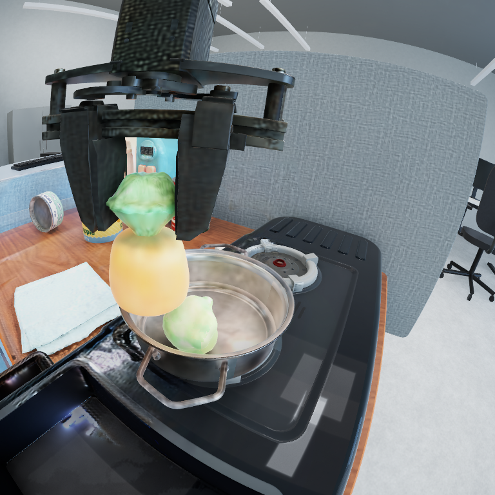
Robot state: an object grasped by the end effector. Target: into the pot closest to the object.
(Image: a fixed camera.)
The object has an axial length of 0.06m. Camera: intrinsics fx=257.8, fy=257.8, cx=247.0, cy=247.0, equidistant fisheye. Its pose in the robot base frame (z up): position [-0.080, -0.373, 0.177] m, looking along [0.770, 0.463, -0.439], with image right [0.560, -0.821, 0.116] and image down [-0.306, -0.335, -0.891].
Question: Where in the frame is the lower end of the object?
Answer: [150, 293]

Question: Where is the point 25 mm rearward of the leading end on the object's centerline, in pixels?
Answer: [147, 248]

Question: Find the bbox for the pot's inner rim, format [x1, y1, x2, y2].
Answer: [123, 250, 290, 354]

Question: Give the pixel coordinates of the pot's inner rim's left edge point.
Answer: [124, 289]

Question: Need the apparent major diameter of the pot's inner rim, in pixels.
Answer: 167

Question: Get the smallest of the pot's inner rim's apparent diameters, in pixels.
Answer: 104

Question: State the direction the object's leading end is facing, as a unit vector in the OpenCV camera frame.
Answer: [-0.14, 0.88, 0.45]

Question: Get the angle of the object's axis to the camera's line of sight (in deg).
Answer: 52

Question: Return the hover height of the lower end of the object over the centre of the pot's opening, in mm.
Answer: 7.6

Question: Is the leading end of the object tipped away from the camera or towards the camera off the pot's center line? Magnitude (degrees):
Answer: 1 degree away

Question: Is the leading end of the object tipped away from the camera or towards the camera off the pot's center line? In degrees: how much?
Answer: 1 degree away

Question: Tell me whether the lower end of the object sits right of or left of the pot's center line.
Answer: Left

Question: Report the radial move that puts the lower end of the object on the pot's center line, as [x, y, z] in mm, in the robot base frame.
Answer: [31.5, -10.8, 0.0]

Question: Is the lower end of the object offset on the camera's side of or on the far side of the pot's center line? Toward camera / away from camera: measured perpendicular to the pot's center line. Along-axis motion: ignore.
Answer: Camera's side

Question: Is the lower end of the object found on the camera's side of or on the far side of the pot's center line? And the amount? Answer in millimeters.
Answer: 13.2 mm to the camera's side

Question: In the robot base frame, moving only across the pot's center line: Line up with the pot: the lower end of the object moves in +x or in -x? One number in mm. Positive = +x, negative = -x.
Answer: 31.5

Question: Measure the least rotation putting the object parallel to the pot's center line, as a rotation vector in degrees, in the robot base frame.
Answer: [-1, 0, 0]

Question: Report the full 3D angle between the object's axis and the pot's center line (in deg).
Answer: 1
